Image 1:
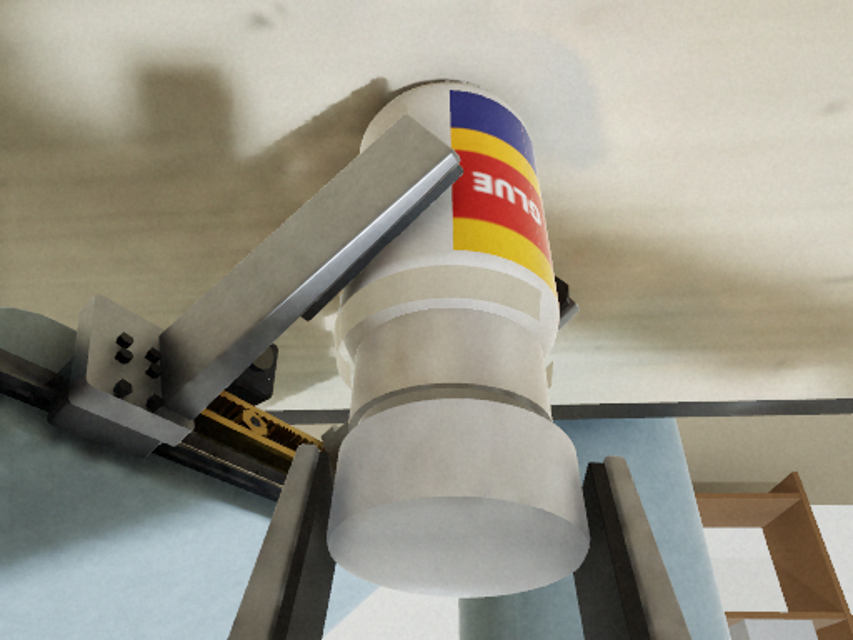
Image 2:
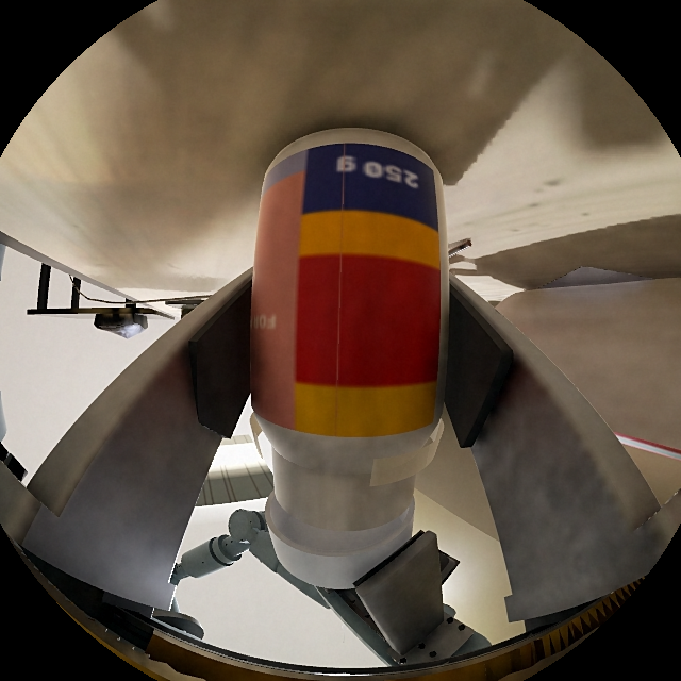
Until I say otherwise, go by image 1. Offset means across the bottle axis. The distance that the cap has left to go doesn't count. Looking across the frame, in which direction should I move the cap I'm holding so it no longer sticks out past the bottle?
To the left.

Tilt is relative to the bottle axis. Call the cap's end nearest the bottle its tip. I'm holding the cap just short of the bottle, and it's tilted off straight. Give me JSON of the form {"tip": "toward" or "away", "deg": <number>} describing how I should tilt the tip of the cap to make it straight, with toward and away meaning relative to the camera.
{"tip": "toward", "deg": 6.0}

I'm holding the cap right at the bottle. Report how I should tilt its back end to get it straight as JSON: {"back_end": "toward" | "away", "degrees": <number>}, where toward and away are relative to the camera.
{"back_end": "away", "degrees": 6.0}

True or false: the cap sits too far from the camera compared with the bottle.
True

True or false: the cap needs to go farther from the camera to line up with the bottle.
False

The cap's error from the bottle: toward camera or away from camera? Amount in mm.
Away from camera, 0.9 mm.
